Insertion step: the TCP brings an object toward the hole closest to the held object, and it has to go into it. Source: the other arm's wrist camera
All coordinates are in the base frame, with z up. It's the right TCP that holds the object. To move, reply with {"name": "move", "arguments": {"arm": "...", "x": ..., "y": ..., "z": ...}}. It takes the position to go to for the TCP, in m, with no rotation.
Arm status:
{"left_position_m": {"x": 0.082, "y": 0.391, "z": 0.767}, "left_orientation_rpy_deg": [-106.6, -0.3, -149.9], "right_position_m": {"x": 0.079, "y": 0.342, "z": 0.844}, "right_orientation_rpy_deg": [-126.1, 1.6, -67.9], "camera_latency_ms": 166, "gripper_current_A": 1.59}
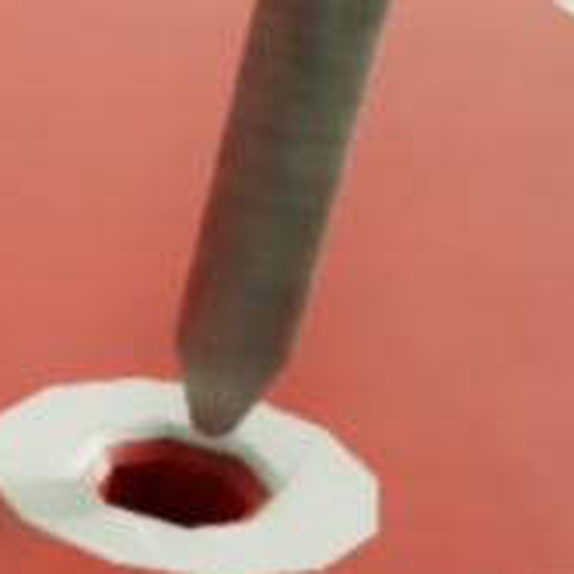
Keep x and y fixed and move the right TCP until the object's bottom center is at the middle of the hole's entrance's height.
{"name": "move", "arguments": {"arm": "right", "x": 0.079, "y": 0.342, "z": 0.842}}
